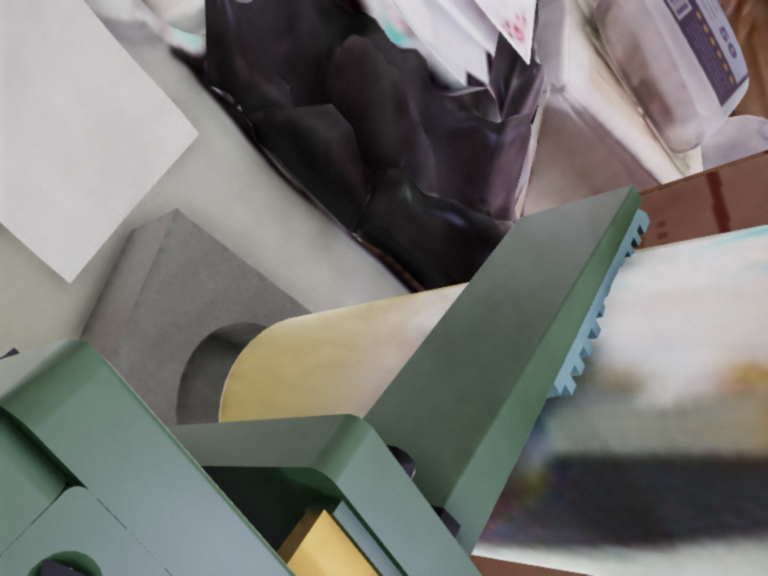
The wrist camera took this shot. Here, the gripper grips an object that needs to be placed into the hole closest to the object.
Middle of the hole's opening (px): [256, 414]
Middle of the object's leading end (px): [302, 417]
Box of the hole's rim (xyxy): [176, 322, 321, 513]
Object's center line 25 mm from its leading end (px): [359, 417]
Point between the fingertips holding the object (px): [645, 345]
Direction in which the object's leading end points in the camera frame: [-0.69, 0.13, 0.72]
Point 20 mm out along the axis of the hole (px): [301, 406]
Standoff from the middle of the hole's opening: 2.48 cm
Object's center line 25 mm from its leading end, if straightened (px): [369, 406]
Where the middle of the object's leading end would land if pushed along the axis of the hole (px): [244, 427]

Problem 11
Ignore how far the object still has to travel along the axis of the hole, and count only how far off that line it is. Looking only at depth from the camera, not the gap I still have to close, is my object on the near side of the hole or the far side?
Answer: It's on the near side.

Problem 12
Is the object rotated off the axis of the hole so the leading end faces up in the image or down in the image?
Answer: Up

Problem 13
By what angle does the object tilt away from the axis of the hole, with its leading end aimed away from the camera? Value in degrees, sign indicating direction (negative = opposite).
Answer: 9

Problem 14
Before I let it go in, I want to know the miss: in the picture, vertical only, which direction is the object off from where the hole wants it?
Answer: Down
